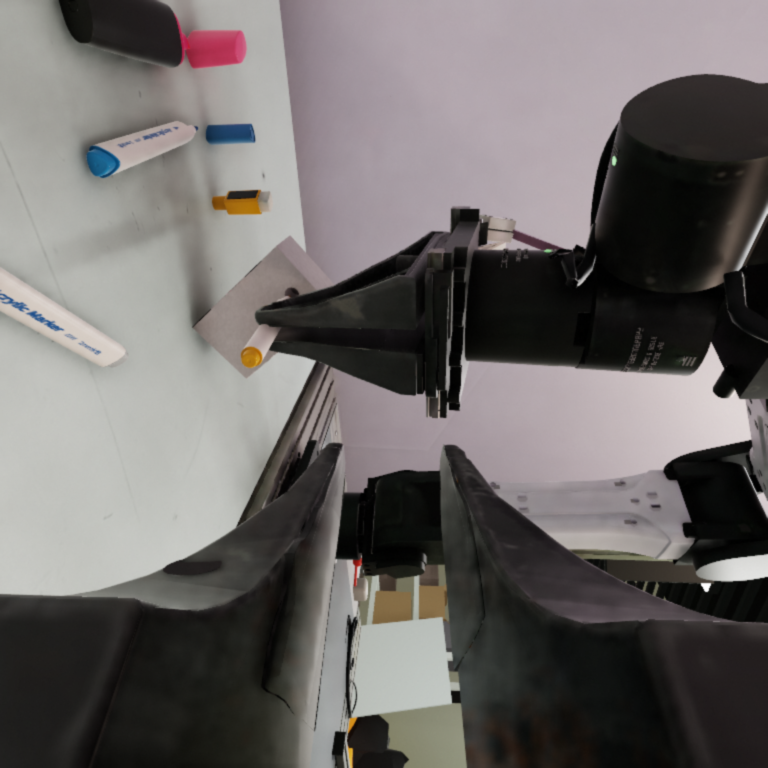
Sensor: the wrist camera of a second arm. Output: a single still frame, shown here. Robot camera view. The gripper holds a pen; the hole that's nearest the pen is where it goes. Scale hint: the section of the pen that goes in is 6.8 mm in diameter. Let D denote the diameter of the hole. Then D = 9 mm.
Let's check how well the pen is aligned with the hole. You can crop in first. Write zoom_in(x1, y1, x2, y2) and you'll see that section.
zoom_in(230, 250, 330, 350)
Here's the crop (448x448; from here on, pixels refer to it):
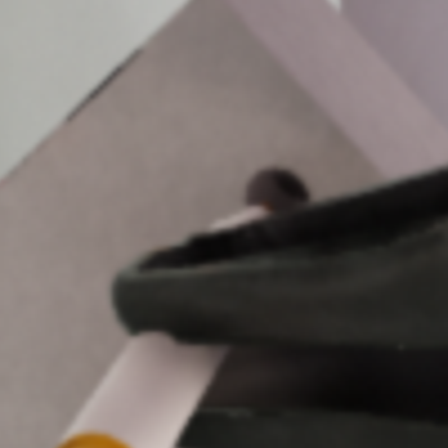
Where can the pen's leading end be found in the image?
x=265, y=210
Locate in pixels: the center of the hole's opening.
x=277, y=200
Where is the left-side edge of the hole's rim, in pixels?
x=244, y=200
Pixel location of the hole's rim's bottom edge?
x=280, y=233
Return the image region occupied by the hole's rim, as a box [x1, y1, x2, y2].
[244, 167, 310, 233]
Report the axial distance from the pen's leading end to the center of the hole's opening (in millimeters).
10.2
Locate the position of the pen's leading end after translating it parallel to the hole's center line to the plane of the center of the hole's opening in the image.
x=284, y=186
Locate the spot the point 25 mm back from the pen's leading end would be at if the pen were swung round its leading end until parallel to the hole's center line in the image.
x=213, y=273
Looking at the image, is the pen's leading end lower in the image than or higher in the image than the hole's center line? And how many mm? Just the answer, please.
2.0 mm higher
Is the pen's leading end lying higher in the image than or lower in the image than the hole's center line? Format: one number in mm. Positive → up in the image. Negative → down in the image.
+2.0
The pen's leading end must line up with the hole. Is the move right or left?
left
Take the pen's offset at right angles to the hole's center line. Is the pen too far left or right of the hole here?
right
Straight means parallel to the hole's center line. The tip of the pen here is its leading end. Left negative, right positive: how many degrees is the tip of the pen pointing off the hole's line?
-3°
